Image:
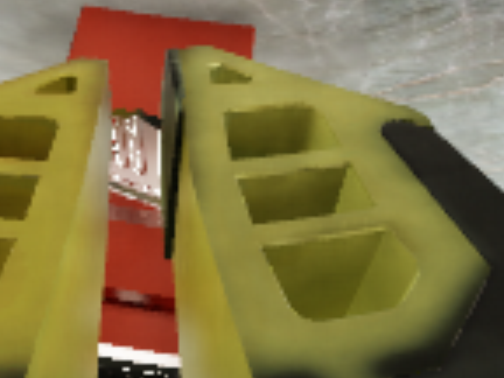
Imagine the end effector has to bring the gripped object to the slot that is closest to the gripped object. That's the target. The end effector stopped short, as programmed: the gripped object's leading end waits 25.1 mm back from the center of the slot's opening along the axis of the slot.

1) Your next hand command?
Tilt the gripped object's tail end 5° away from the camera, pivoting on its leading end. Twist it 12° counterclockwise, as seen from its tail end. Shift the gripped object 0.0033 m away from the camera. Then guide it straight in.

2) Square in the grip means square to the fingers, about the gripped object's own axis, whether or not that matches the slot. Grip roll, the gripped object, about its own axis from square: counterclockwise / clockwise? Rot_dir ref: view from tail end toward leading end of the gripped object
clockwise
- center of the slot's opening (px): [142, 217]
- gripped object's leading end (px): [142, 198]
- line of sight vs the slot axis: 17°
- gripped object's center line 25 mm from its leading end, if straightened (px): [139, 154]
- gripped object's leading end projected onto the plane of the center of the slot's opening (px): [144, 229]
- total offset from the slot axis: 0.0033 m
